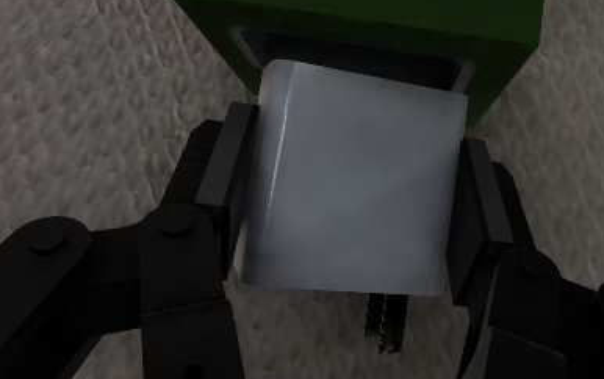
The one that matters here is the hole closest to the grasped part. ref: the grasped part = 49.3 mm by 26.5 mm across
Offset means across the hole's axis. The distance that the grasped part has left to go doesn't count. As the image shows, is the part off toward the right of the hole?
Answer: Yes
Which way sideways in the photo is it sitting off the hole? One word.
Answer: right
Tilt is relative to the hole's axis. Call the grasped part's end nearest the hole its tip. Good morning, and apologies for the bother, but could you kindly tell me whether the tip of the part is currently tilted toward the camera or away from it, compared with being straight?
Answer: Toward
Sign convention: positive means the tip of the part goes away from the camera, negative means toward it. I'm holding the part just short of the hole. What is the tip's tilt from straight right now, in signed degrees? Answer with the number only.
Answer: -8.4
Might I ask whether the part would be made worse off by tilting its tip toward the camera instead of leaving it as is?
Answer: Yes
